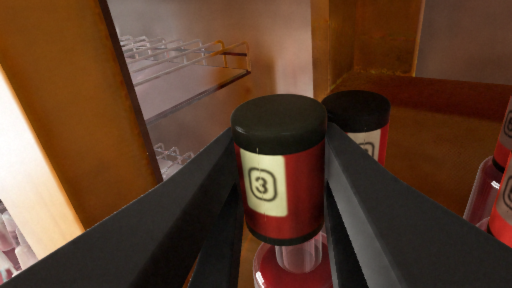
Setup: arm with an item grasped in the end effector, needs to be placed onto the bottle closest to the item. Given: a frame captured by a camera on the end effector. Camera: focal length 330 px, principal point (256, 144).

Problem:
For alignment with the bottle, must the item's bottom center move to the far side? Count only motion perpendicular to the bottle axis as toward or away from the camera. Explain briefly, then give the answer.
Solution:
Bottom at (284, 216), bottle at (297, 225)
Gap along the axis ≈ 2.3 mm
Pushed straight on, it lands at (285, 222)
Its miss has a component of 3.9 px to the far side
Scale that way ≈ 2.61 px/mm
Offset = 3.9 / 2.61 = 1.5 mm
Answer: no
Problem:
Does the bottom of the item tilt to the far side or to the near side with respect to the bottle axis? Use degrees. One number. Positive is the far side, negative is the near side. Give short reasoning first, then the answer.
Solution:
Bottom at (284, 216)
30 mm back along its center line: (278, 117)
If it were straight, that would be at (276, 118)
The difference has a component of 0.9 px to the far side
At about 1.92 px/mm, that's 0.9 / 1.92 = 0.5 mm
Its back end leans asin(0.5 / 30) = 1° that way, so its bottom points to the near side
Answer: -1
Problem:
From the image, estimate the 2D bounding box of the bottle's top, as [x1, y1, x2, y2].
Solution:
[273, 209, 321, 244]
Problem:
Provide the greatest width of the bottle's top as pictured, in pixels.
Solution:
48
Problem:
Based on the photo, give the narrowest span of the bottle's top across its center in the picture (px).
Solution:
34
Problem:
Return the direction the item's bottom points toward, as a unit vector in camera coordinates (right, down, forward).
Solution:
[0.09, 0.87, 0.49]
